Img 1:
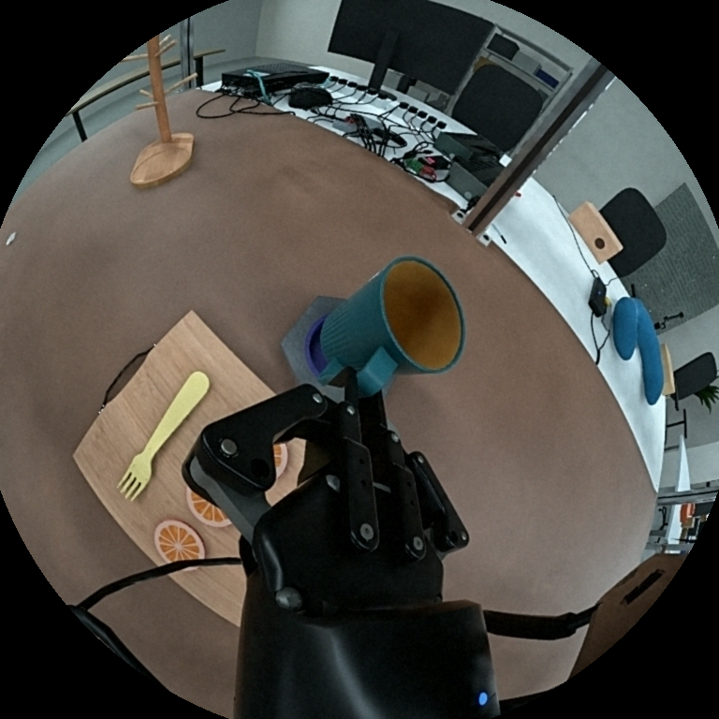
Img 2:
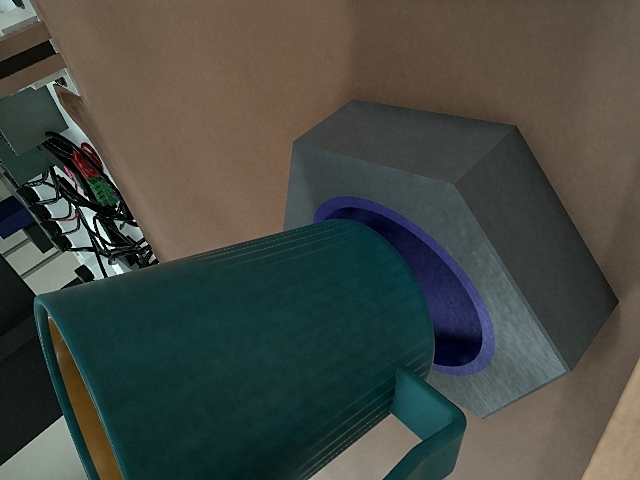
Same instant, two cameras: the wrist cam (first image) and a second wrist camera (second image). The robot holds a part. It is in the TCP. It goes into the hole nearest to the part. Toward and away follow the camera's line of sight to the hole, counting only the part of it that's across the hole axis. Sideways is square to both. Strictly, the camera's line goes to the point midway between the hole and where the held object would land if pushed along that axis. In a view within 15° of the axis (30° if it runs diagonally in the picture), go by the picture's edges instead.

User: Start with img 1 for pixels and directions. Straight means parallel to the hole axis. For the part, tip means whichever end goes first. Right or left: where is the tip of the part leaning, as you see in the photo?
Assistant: left
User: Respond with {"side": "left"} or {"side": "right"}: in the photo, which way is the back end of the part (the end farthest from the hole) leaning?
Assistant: {"side": "right"}
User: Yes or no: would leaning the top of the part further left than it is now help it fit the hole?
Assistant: yes
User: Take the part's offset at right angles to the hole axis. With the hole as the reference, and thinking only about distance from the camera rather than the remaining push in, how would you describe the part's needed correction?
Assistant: Closer to the camera
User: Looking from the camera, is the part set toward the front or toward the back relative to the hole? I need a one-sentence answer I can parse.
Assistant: It is set toward the back.
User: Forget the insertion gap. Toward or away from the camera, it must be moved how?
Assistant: Toward the camera
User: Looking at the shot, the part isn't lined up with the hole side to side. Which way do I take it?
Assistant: Left
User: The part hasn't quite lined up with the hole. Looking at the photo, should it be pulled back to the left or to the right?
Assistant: It should be pulled back to the left.
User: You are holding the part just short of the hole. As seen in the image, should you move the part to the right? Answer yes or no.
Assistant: No
